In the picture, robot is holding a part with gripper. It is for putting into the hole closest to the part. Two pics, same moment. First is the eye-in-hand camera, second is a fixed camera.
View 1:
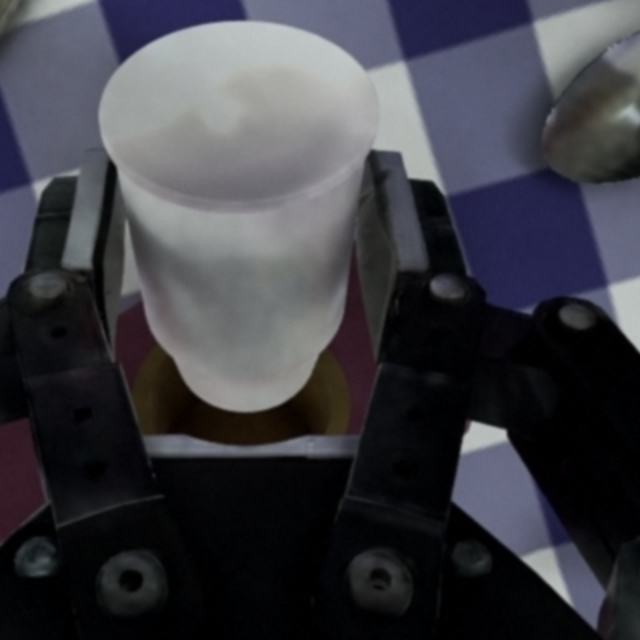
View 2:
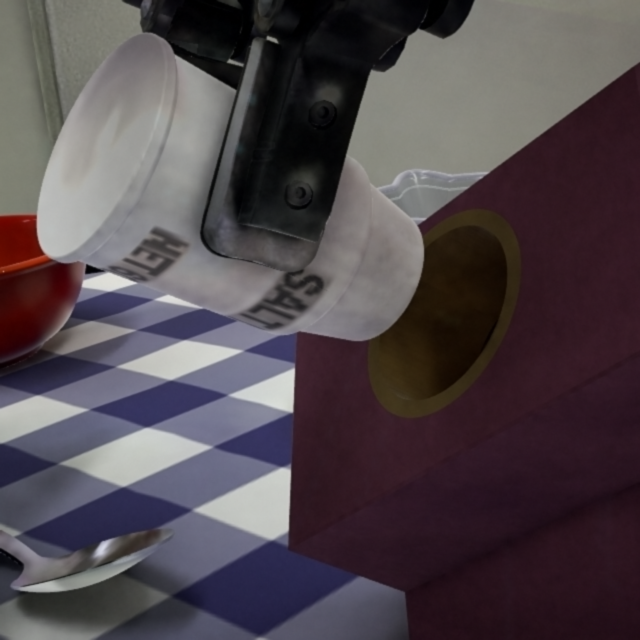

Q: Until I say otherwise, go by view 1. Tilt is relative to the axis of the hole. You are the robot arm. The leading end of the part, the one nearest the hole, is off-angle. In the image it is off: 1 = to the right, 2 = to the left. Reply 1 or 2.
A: 1
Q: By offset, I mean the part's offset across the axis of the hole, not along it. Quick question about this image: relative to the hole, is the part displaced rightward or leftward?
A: It's displaced rightward.
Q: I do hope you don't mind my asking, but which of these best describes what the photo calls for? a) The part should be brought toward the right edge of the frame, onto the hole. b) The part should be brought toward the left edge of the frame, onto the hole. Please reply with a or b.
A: b
